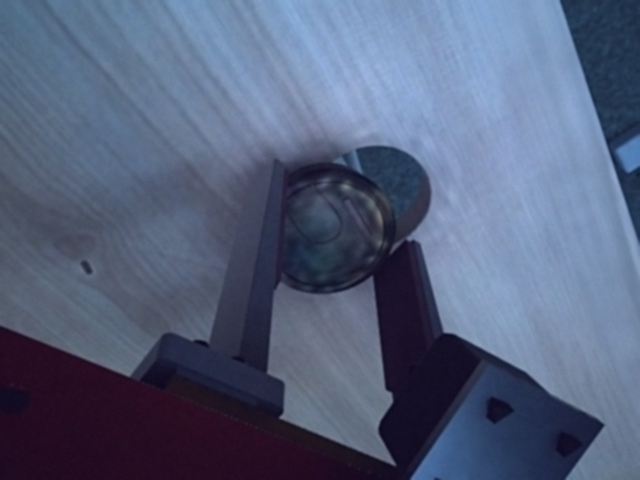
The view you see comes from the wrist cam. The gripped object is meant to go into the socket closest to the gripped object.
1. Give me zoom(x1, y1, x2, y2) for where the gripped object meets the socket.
zoom(130, 60, 500, 430)
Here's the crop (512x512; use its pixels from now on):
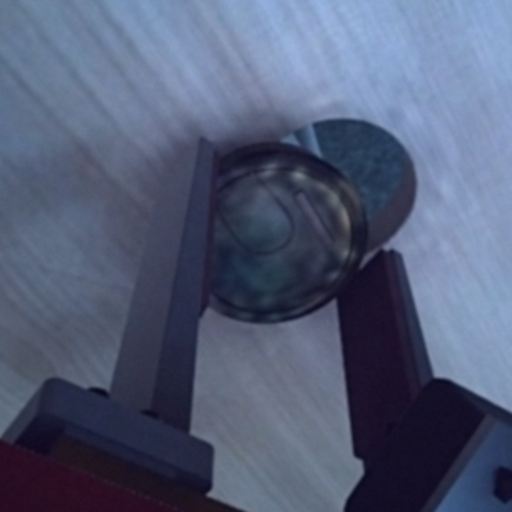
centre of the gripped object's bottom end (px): (267, 216)
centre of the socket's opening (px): (335, 195)
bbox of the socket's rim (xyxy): [253, 119, 416, 262]
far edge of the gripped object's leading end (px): (284, 282)
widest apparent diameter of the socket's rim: 166 px
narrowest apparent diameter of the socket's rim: 141 px
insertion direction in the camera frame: [-0.08, -0.55, 0.83]
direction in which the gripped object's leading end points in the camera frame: [-0.13, -0.47, 0.87]
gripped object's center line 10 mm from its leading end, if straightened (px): (270, 236)
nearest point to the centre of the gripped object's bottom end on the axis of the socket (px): (339, 207)
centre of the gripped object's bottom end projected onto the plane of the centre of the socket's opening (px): (265, 204)

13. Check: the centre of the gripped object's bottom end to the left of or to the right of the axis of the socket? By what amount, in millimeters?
19.1 mm left

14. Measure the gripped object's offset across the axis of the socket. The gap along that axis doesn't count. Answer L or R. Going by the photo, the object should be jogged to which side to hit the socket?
R

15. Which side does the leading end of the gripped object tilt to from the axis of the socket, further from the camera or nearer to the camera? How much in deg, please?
5° further
